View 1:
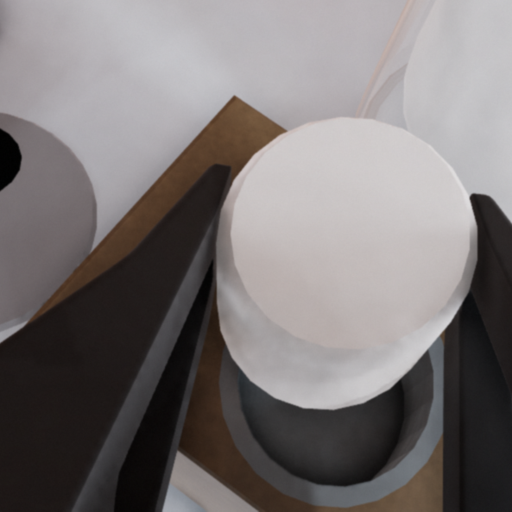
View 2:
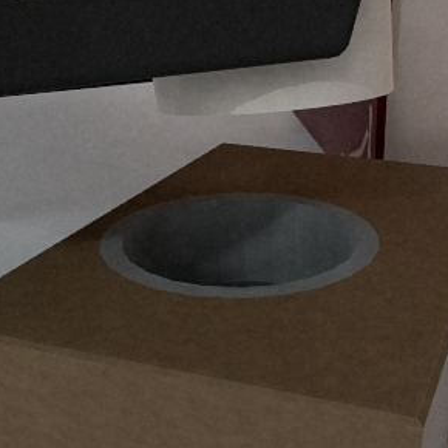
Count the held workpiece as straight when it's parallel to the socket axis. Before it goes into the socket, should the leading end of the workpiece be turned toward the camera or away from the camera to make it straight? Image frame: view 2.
away
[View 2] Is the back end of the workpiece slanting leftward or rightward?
It slants leftward.
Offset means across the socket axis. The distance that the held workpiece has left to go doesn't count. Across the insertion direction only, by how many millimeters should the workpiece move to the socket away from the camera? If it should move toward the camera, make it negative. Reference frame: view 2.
-7.9 mm
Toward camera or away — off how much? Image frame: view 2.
7.9 mm away from the camera.
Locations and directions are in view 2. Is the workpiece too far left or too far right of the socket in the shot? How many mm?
Right, 6.5 mm
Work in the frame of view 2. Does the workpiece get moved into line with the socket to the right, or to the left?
left
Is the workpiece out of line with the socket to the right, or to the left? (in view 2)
right
